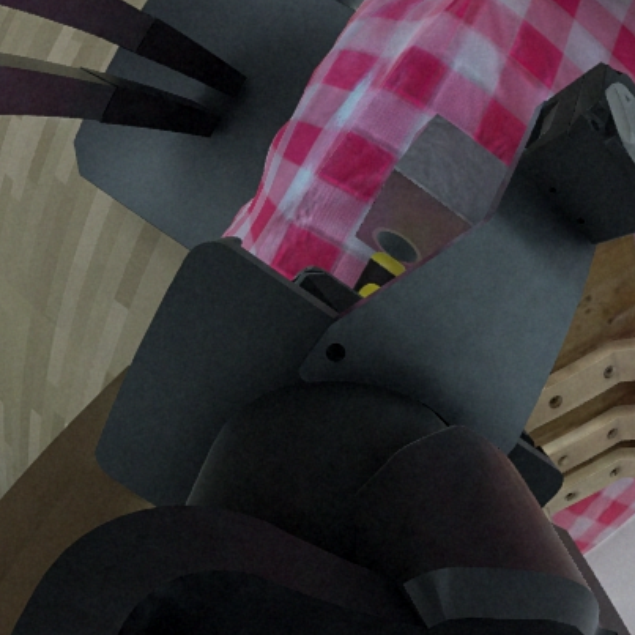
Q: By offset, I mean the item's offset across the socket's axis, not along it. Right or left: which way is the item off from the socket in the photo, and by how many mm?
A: Right, 2.3 mm
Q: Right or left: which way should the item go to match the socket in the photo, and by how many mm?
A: Left, 2.3 mm
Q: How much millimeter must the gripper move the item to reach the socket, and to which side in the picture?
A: 2.3 mm to the left
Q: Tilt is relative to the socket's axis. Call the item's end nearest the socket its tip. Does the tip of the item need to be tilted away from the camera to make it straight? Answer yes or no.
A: yes
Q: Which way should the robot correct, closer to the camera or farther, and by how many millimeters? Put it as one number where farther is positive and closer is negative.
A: -5.8 mm
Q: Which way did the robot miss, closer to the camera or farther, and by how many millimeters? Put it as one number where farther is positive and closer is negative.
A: +5.8 mm
